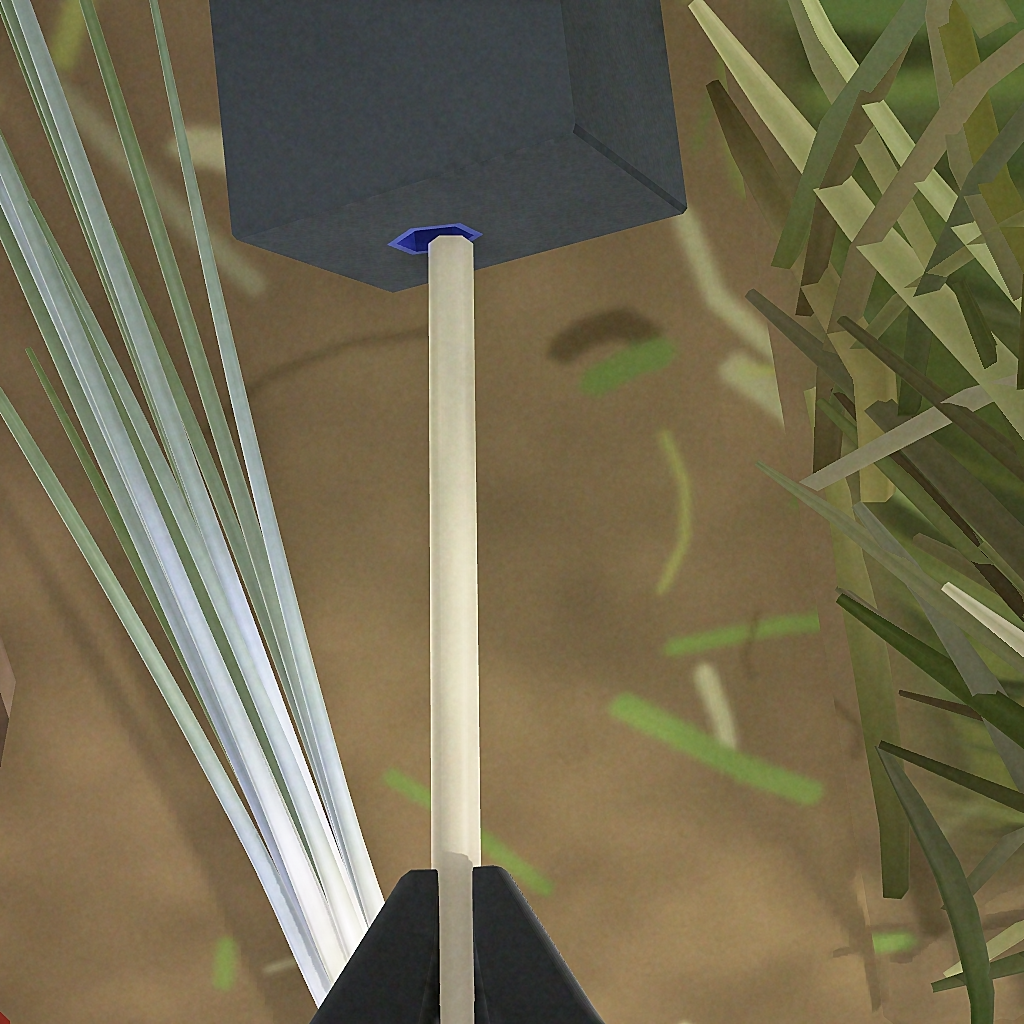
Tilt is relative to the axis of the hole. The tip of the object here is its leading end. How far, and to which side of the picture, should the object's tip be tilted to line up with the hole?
6° to the left

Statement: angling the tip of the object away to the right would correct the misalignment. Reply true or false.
false

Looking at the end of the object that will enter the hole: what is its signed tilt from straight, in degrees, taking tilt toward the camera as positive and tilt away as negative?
-6°

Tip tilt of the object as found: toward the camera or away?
As found, the tip is tilted 6° away from the camera.

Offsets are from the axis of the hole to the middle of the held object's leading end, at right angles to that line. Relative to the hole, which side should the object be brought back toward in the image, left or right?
Left

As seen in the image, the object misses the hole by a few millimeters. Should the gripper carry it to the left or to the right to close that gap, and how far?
To the left, 2 mm

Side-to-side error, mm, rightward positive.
2 mm
